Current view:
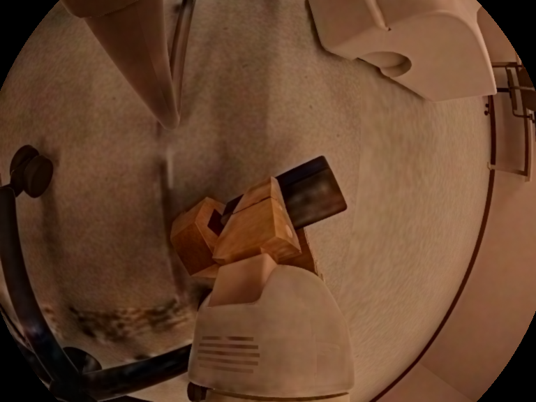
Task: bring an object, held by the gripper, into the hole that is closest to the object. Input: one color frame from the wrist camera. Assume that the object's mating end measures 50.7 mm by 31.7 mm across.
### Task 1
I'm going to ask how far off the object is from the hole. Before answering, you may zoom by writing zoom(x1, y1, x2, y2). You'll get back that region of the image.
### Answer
zoom(160, 150, 350, 340)
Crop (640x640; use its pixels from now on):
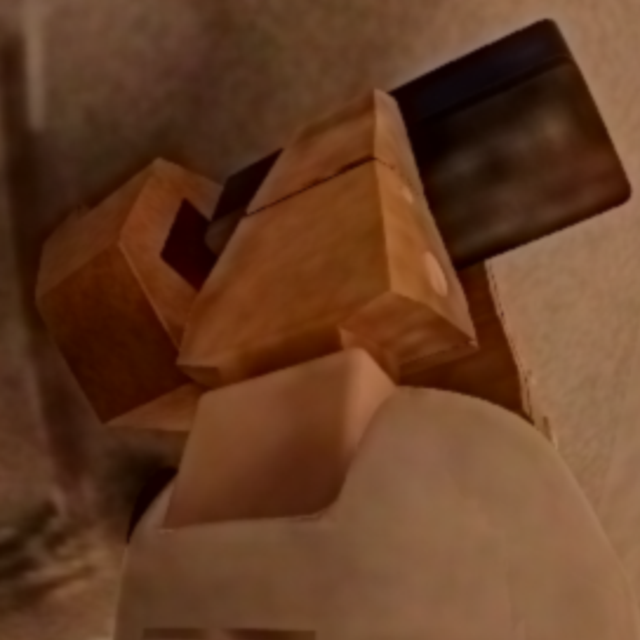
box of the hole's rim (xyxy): [159, 196, 280, 352]
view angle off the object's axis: 58.7°
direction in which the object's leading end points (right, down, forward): [-0.85, 0.40, 0.34]
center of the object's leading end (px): (255, 258)
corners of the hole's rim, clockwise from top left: (184, 196), (280, 288), (268, 352), (159, 256)
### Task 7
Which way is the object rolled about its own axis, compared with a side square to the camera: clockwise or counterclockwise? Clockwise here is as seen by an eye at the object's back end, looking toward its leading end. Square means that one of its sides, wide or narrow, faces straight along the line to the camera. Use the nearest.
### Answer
counterclockwise
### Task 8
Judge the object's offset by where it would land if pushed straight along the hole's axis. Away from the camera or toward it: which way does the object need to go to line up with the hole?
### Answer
toward
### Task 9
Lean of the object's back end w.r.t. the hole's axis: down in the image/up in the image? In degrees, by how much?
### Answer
6.2° down
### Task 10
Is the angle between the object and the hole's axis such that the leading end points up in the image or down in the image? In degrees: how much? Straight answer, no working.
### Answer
6.2° up
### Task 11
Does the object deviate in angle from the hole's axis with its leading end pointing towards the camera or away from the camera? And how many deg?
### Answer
0.2° towards
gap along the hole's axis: 12 mm
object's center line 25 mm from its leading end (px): (315, 232)
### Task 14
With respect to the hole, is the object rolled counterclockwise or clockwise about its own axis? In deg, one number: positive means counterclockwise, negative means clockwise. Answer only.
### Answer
0.6
